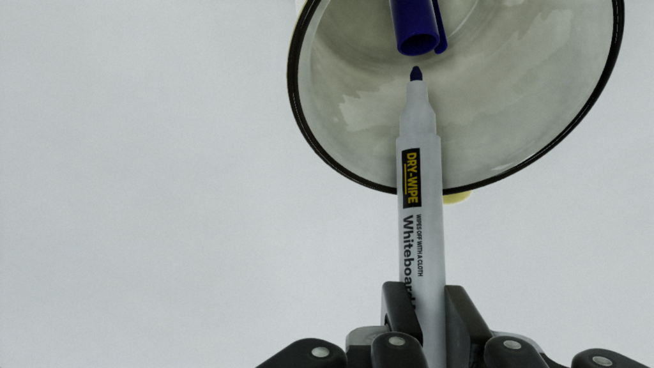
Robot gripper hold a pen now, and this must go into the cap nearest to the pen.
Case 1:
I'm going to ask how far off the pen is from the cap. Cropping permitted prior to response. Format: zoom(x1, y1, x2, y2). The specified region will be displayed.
zoom(360, 10, 490, 140)
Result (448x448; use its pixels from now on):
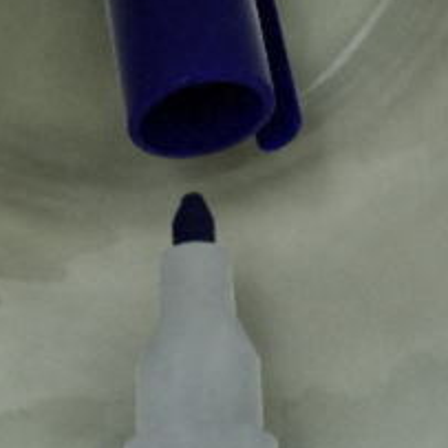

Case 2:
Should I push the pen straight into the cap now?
Not yet. Swing the pen's back end 8° right, pivoting on its leading end. Move the pen 2.3 mm right. Then guide it straight in.
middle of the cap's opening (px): [201, 118]
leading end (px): [192, 193]
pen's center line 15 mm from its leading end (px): [196, 324]
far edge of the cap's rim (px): [206, 150]
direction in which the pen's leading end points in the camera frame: [0.02, -0.96, 0.28]
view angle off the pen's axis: 61°
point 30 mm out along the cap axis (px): [249, 375]
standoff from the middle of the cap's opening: 8.4 mm
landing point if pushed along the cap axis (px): [179, 123]
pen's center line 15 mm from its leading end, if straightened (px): [215, 321]
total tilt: 8°
